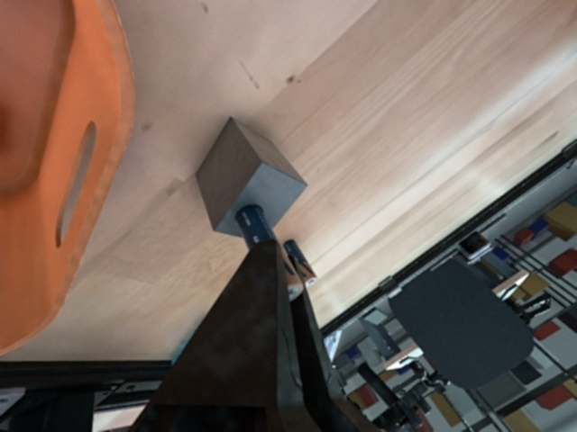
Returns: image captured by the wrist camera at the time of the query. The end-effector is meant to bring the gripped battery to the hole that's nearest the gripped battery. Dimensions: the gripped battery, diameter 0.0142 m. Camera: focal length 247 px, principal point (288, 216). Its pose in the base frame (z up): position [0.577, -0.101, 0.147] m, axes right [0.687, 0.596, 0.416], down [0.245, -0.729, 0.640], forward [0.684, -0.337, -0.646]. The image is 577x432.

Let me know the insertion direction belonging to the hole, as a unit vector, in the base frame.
[0.00, 0.00, -1.00]

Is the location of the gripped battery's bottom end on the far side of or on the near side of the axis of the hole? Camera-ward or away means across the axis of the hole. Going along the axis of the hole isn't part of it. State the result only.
Near side

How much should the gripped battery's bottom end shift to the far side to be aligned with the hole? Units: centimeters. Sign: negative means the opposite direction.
+0.2

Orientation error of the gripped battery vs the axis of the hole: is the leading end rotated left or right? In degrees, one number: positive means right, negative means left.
0

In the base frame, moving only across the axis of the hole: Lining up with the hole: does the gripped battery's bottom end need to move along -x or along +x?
+x

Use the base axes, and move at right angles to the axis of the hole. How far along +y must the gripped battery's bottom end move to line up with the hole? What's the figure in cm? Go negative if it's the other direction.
-0.1

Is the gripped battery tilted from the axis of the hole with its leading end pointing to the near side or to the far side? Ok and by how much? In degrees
0 degrees

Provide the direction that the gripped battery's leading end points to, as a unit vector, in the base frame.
[0.00, 0.00, -1.00]

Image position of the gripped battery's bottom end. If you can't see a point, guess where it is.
(248, 214)

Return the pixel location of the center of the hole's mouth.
(249, 216)

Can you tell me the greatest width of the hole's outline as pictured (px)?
31 px

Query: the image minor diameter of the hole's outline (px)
21 px

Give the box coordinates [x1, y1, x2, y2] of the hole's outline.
[234, 204, 263, 227]

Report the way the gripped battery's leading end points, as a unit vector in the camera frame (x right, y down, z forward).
[-0.41, -0.64, 0.64]

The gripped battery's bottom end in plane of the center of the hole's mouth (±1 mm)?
Yes

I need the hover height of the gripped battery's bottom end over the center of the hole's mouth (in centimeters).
0.1 cm

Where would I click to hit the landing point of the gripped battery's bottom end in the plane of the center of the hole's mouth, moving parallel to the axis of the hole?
(248, 214)
